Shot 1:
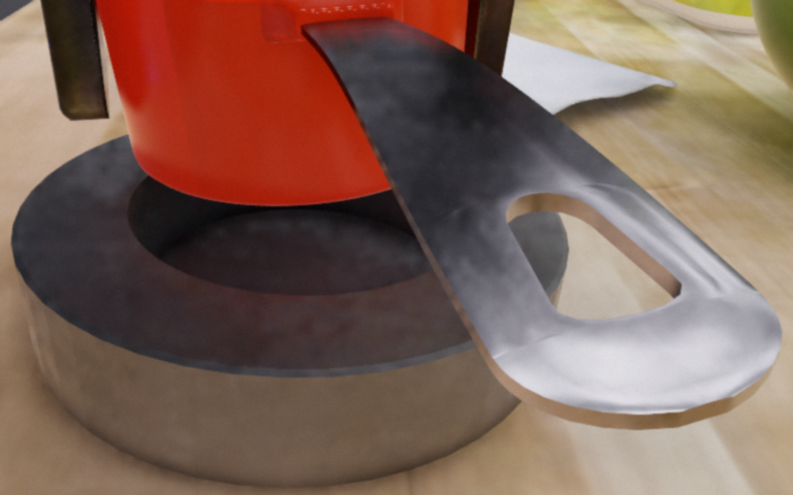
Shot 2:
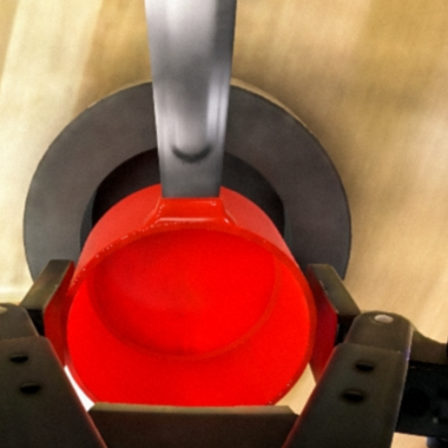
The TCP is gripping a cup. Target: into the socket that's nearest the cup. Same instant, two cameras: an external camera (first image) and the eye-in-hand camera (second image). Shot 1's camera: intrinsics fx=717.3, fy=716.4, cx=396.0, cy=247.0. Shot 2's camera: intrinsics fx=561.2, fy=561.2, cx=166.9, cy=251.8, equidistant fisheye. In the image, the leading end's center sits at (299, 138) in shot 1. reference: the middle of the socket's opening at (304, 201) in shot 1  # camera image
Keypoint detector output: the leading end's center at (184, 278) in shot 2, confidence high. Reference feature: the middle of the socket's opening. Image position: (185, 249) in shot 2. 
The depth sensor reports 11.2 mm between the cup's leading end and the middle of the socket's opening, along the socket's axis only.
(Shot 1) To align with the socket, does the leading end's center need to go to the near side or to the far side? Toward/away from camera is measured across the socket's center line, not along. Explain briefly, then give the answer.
Shot 1: leading end at (299, 138), socket at (304, 201)
Shot 2: leading end at (184, 278), socket at (185, 249)
Let g be the gap along the axis, d the offset away from shot 1's camera, and s the offset to the right in shot 1
s ≈ -1.2 mm
In shot 1 it looks 11.9 mm out along the axis: 0.89 g + 0.45 d = 11.9
In shot 2 it looks 8.4 mm out along the axis: 0.4 g + 0.9 d - 0.15 s = 8.4
Solving: g = 11.3 mm, d = 4.1 mm
Answer: Near side
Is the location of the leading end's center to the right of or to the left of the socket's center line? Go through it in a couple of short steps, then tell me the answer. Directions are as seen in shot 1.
Leading end at (299, 138), socket at (304, 201)
Gap along the axis ≈ 11.2 mm
Pushed straight in, it lands at (298, 191)
Its miss has a component of 6.1 px left
Scale that way ≈ 5.17 px/mm
Offset = 6.1 / 5.17 = 1.2 mm
Answer: Left
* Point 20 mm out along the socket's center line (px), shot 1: (306, 101)
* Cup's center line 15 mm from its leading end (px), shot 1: (293, 59)
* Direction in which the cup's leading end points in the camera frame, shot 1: [0.00, 0.86, 0.50]
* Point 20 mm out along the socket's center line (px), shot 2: (182, 279)
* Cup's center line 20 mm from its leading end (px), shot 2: (187, 316)
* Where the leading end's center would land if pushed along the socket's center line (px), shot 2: (185, 262)
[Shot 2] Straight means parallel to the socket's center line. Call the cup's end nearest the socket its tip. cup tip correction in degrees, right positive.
5
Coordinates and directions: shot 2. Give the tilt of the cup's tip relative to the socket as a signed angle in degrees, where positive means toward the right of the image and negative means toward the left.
-5°
